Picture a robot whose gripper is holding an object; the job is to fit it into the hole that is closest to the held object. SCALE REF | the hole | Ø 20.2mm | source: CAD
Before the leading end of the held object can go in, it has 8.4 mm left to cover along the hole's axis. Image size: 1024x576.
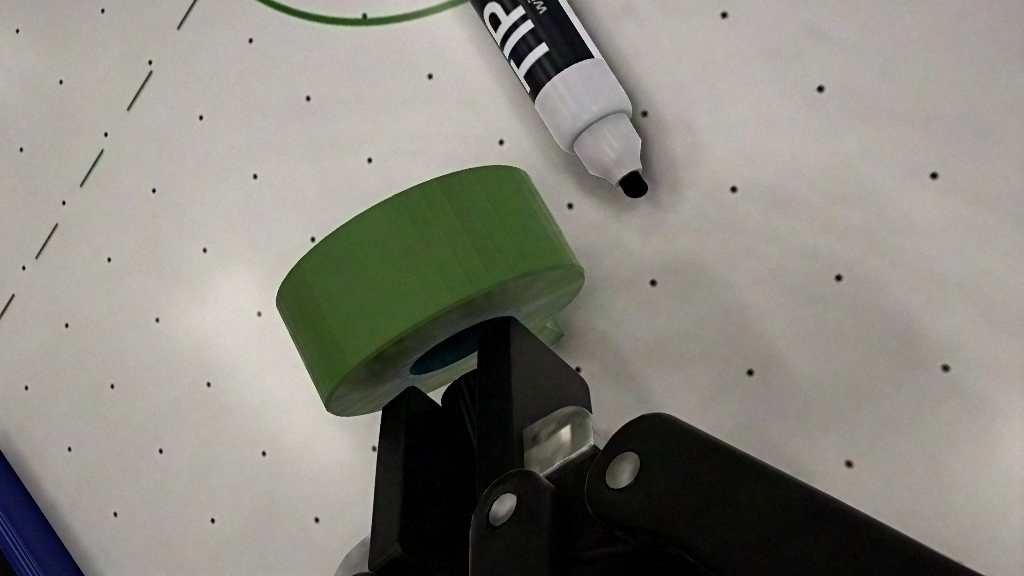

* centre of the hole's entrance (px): (460, 346)
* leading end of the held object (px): (483, 387)
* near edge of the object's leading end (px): (474, 367)
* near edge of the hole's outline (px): (454, 334)
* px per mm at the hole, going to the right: 5.7
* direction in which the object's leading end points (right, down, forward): [-0.33, -0.78, 0.53]
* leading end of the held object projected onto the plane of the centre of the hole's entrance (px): (461, 345)
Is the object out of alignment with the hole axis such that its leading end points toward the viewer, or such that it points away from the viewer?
away
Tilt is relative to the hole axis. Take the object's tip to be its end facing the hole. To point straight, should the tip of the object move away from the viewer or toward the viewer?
toward
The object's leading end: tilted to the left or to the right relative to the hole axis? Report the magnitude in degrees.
6.6° right
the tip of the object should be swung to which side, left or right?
left
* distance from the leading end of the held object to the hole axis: 0.2 mm
